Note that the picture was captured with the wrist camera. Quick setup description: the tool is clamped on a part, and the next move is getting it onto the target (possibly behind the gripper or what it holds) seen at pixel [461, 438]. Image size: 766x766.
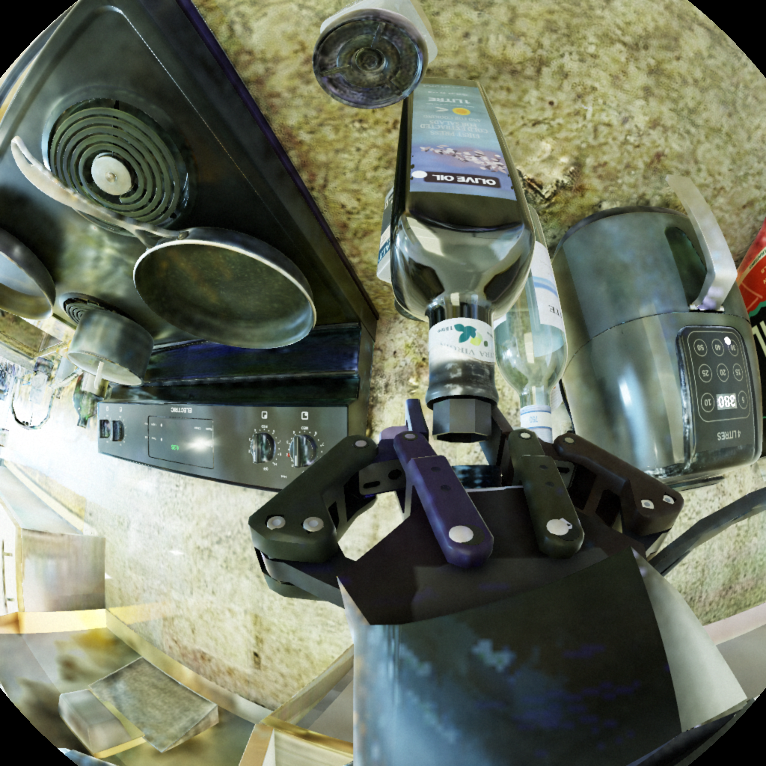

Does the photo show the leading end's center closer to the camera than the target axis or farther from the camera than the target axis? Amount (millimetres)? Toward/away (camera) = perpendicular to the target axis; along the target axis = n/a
Unclear from this view: probably between 14 mm closer and 4 mm closer. I'd look again from closer, or from another side.
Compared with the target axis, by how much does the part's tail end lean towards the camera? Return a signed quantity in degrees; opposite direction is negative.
0.7
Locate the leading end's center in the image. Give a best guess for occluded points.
[462, 469]
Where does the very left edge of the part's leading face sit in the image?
[423, 471]
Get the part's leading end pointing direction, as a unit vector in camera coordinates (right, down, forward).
[0.02, -0.93, 0.36]
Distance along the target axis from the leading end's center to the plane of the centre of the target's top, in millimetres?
14 mm
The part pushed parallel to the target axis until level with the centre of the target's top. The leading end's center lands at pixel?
[463, 435]
